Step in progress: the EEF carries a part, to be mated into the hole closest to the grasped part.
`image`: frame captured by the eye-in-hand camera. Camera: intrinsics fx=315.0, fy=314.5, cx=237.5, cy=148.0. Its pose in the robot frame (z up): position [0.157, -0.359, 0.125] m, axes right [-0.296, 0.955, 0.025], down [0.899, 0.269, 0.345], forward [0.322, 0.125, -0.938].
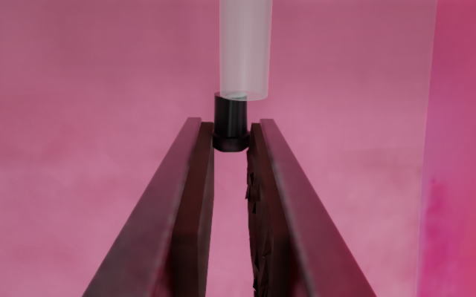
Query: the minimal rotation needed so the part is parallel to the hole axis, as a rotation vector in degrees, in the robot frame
[0, 0, 0]
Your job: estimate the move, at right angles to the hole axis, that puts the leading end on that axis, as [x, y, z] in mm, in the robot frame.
[-0.7, 2.5, 2.8]
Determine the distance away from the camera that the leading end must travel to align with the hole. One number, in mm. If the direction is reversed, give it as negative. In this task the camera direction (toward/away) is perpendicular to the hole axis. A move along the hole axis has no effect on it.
-3
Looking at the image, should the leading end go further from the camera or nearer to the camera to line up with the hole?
nearer
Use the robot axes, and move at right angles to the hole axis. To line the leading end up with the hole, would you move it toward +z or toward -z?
+z
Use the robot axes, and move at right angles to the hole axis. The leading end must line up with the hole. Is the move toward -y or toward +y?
+y
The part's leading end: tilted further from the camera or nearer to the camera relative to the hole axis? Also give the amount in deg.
0 deg
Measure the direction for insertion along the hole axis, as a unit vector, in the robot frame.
[-0.96, -0.28, 0.03]
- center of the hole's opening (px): (243, 95)
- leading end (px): (230, 94)
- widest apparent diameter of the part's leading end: 34 px
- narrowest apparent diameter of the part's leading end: 7 px
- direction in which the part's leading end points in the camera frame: [0.01, -0.93, -0.37]
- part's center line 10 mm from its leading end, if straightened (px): (230, 138)
